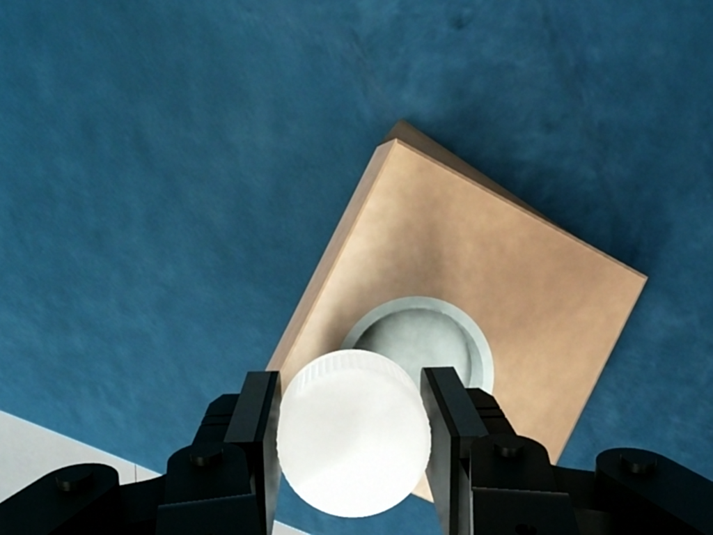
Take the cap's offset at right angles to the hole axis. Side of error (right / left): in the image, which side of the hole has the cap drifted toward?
Left
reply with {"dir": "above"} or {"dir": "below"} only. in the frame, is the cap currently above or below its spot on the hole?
{"dir": "below"}
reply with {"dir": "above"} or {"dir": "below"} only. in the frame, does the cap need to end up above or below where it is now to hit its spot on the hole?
{"dir": "above"}
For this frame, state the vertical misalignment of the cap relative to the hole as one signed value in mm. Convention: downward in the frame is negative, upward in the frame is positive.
-2.7 mm
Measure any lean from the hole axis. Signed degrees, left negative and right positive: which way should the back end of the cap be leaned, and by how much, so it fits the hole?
+8°
